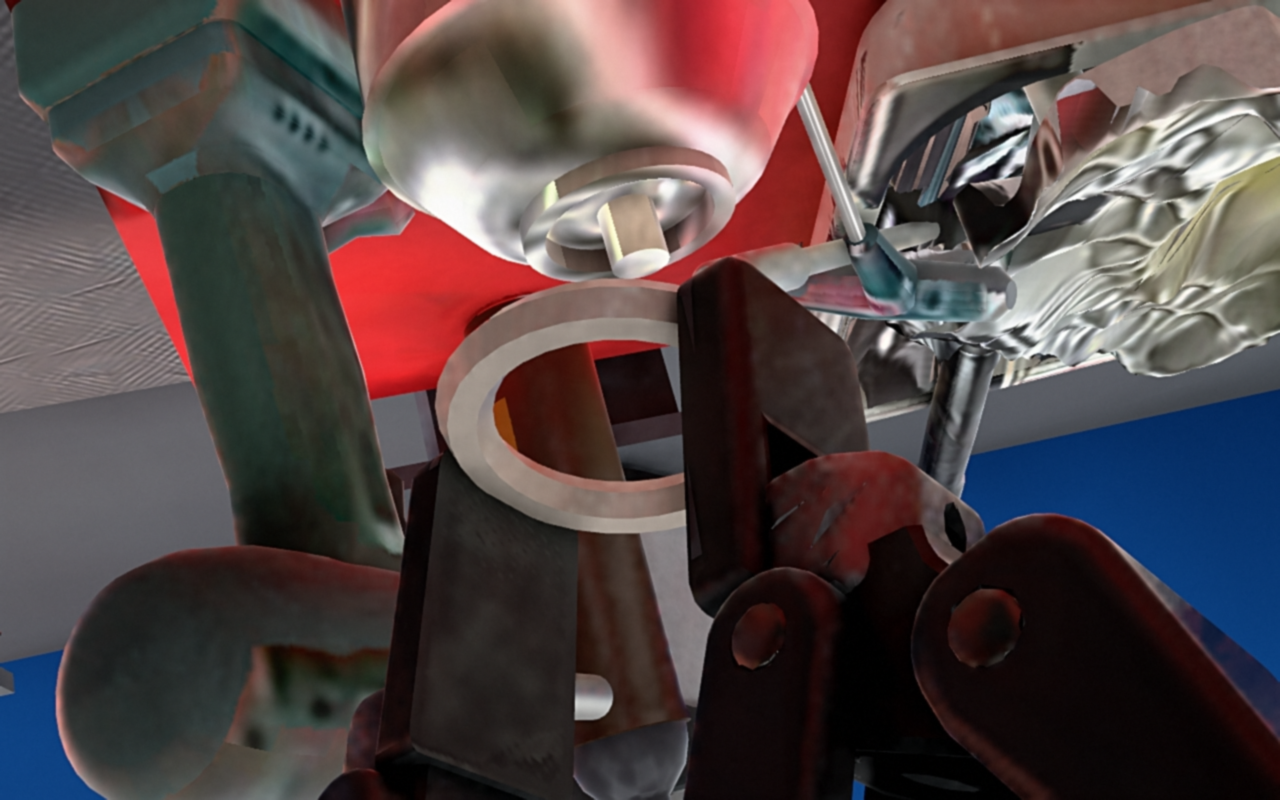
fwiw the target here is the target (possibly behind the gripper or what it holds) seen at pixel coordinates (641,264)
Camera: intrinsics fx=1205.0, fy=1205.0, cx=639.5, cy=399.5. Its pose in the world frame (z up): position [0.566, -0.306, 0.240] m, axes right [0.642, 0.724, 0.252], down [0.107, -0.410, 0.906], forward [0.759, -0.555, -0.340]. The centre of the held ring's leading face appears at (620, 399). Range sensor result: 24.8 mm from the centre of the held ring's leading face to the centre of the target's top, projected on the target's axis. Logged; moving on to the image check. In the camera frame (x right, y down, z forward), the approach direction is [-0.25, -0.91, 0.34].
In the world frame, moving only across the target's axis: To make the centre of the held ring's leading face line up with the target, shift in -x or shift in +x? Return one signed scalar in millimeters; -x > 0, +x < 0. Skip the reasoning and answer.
-19.3
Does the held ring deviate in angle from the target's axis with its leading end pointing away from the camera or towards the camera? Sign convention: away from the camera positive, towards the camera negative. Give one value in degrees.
21
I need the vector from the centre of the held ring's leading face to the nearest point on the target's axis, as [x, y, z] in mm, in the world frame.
[19.3, -5.2, 0.0]
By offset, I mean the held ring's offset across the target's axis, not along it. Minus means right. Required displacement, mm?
-7.0 mm
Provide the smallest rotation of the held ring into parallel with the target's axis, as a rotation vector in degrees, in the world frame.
[3, 24, 0]
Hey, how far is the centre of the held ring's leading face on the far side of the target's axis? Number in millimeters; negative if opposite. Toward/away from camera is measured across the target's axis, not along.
-18.7
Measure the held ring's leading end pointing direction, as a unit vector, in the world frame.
[0.41, -0.05, -0.91]
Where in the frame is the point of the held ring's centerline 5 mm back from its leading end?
(620, 433)
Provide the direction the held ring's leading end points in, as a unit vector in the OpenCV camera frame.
[0.00, -0.76, 0.64]
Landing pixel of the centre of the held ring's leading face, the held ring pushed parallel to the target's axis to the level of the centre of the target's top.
(570, 213)
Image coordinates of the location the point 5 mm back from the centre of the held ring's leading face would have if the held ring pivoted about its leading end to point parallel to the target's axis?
(631, 439)
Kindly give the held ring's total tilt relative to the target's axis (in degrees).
24°
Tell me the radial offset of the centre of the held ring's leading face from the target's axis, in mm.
20.0 mm
